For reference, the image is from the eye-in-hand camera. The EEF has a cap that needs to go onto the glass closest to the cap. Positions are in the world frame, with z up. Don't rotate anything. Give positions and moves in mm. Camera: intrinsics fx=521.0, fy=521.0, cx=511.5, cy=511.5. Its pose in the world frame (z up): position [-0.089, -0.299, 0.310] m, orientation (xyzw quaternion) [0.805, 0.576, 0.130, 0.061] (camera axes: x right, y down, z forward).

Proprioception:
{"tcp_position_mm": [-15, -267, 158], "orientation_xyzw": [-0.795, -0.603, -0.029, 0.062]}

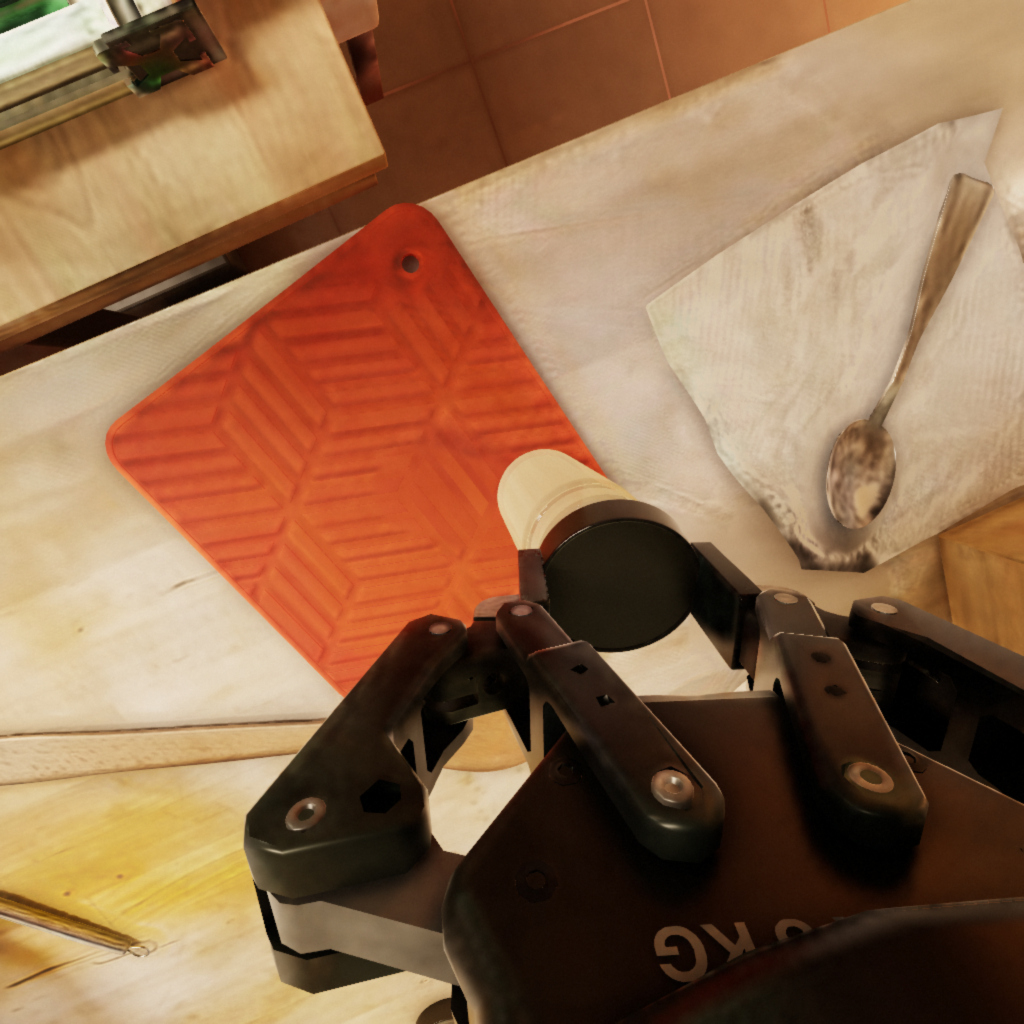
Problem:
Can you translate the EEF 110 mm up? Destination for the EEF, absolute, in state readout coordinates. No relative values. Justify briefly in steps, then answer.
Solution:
Now at [-15, -267, 158]
Move by [0, 0, 110]
x: -15 + 0 = -15
y: -267 + 0 = -267
z: 158 + 110 = 268
So: [-15, -267, 268]
